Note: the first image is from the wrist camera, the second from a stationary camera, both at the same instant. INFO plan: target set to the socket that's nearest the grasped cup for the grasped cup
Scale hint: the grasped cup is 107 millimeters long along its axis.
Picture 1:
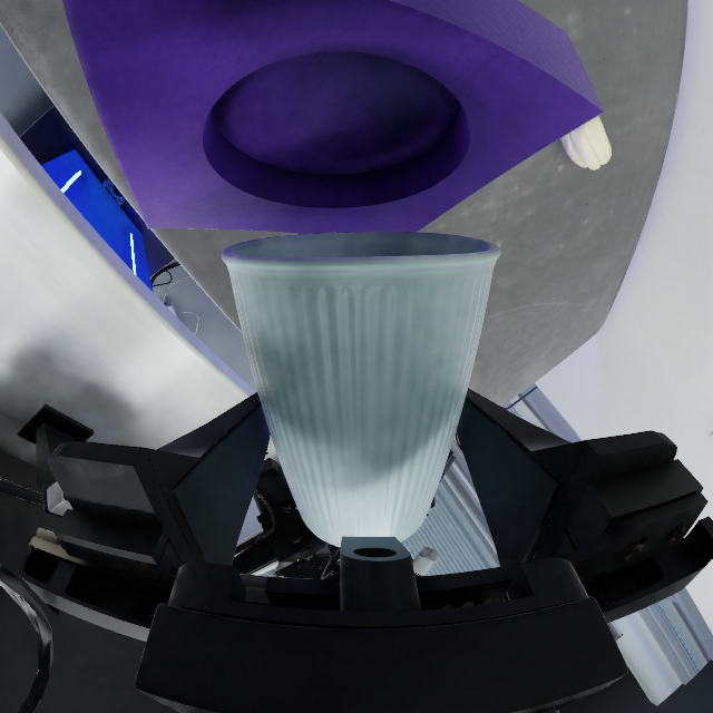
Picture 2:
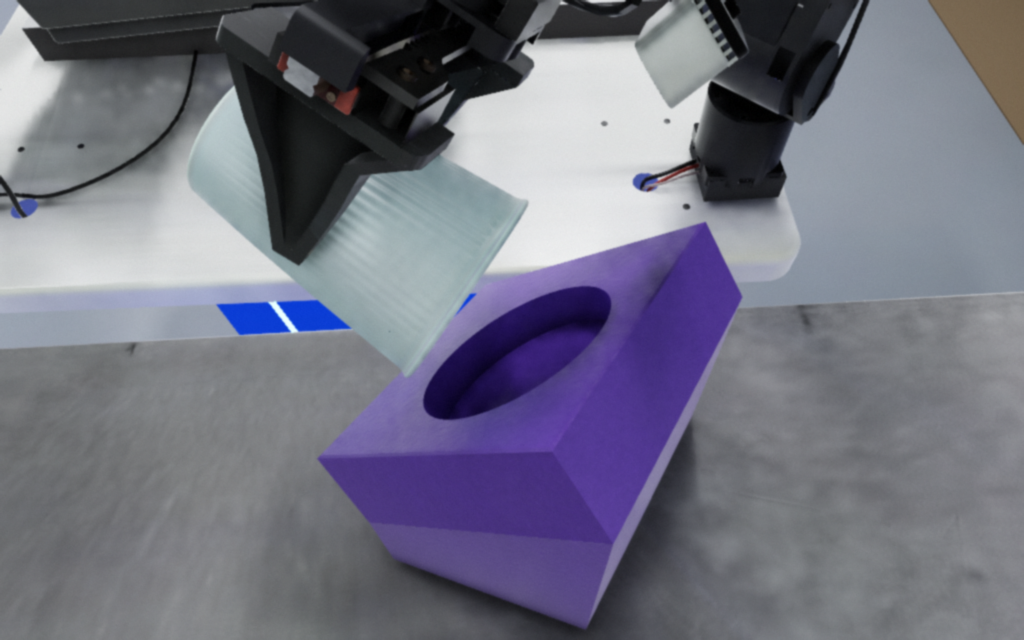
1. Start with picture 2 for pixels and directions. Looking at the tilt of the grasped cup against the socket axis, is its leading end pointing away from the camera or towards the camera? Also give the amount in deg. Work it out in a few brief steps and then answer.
If it were straight, the grasped cup would be seen about 75° from end-on
It's seen about 88° from end-on
Its rear end leans 88 - 75 = 13° away from the camera, so its leading end points towards the camera
Answer: 13° towards
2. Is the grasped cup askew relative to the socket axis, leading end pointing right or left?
Right
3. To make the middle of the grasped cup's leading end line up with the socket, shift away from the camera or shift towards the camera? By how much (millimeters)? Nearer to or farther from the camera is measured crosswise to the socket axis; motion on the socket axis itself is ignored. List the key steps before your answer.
Picture 2: leading end at (469, 290), socket at (514, 347)
Picture 1: leading end at (359, 238), socket at (335, 151)
Let g be the gap along the axis, d the offset away from picture 2's camera, and s the offset to the right in picture 2
s ≈ -2.7 mm
In picture 2 it looks 28.4 mm out along the axis: 0.93 g + 0.36 d = 28.4
In picture 1 it looks 7.3 mm across the axis (right is positive): -0.85 d - 0.53 s = 7.3
Solving: g = 33.2 mm, d = -6.9 mm
Answer: 6.9 mm away
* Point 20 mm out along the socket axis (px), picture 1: (334, 202)
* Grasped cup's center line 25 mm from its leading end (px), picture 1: (360, 316)
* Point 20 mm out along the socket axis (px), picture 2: (489, 308)
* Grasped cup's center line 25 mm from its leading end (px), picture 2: (416, 253)
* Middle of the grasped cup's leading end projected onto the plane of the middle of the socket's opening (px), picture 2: (512, 355)
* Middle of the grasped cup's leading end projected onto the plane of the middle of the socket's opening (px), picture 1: (356, 149)
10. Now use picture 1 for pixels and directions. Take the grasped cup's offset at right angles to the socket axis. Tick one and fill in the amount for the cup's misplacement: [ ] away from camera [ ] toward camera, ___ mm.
Toward camera, 1.1 mm
